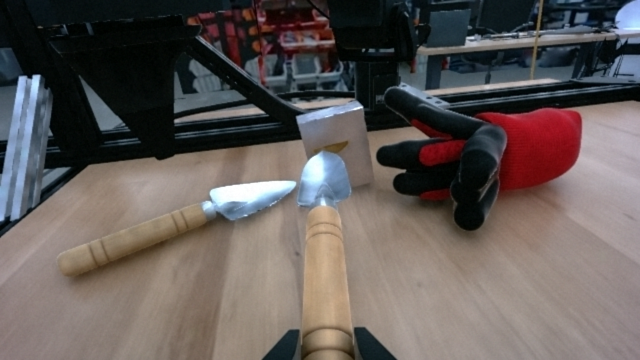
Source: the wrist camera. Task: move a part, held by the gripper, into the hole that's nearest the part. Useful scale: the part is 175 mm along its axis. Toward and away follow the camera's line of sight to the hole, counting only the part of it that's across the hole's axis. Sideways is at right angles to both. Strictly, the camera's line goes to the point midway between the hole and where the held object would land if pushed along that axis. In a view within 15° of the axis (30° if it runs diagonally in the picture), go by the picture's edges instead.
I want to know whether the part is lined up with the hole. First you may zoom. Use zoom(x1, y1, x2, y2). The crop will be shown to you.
zoom(250, 120, 370, 240)
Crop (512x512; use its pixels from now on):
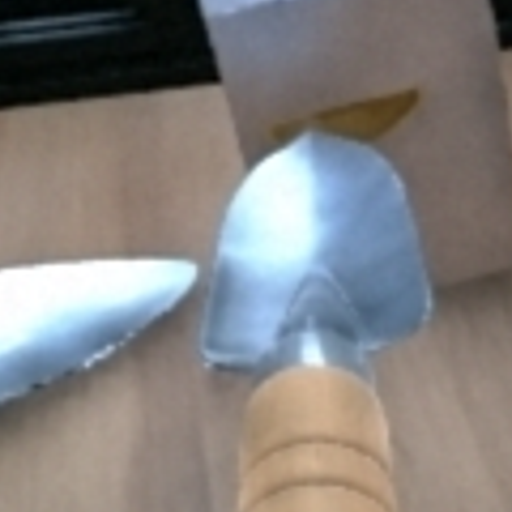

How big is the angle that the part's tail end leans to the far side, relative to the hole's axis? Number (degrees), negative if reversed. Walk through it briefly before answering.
If it were straight, the part would be seen about 23° from end-on
It's seen about 25° from end-on
Its tail end leans 25 - 23 = 2° to the far side, so its leading end points to the near side
Answer: 2

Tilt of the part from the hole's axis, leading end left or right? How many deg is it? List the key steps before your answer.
Leading end at [311, 132]
50 mm back along its center line: [315, 286]
If it were straight, that would be at [360, 264]
The difference has a component of 50.7 px left
At about 7.17 px/mm, that's 50.7 / 7.17 = 7.1 mm
Its tail end leans asin(7.1 / 50) = 8° that way, so its leading end points right
Answer: 8 degrees right

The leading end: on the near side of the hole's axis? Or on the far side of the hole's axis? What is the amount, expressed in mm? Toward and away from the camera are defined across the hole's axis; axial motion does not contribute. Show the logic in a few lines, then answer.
Leading end at [311, 132], hole at [348, 127]
Gap along the axis ≈ 17.9 mm
Pushed straight in, it lands at [297, 96]
Its miss has a component of 48.9 px to the near side
Scale that way ≈ 5.02 px/mm
Offset = 48.9 / 5.02 = 9.7 mm
Answer: 9.7 mm to the near side

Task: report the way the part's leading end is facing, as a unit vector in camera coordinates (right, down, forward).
[0.00, -0.51, 0.86]

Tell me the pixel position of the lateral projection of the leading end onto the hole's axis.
[365, 165]

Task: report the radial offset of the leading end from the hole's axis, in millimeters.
11.7
